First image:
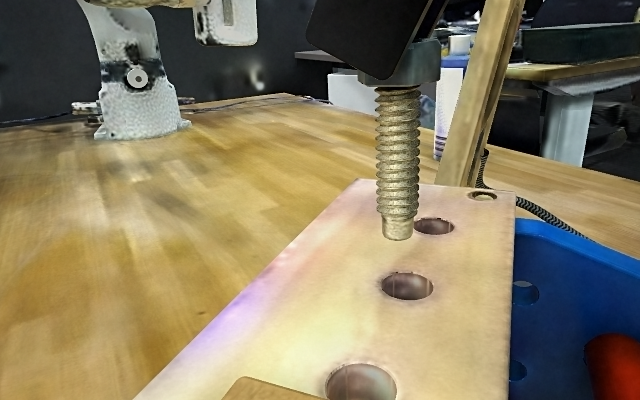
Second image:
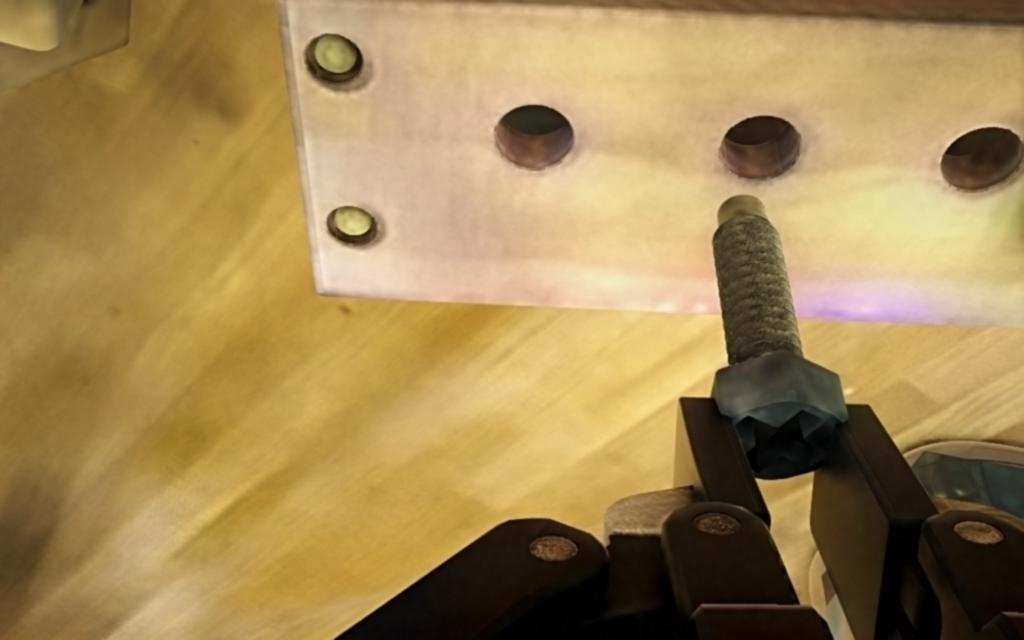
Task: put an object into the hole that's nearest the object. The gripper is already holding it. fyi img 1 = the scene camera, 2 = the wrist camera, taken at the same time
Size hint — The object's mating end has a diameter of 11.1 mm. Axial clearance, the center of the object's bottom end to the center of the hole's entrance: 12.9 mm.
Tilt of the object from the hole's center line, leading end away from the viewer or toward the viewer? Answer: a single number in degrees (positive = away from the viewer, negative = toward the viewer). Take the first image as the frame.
+0.3

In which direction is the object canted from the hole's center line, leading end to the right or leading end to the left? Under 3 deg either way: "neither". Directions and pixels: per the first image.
neither

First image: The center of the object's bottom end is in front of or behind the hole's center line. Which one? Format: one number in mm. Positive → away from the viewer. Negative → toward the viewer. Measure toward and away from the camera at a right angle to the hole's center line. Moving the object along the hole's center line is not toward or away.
+5

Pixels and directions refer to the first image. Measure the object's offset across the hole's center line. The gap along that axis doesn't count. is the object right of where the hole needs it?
no
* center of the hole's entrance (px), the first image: (407, 284)
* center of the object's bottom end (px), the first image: (397, 235)
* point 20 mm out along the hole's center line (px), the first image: (408, 218)
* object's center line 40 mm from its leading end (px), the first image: (397, 88)
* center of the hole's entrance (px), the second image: (759, 149)
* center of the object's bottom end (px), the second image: (740, 211)
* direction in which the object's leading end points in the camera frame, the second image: [0.03, -0.72, 0.69]
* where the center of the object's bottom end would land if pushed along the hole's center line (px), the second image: (733, 165)
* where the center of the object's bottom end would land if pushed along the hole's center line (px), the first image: (396, 275)
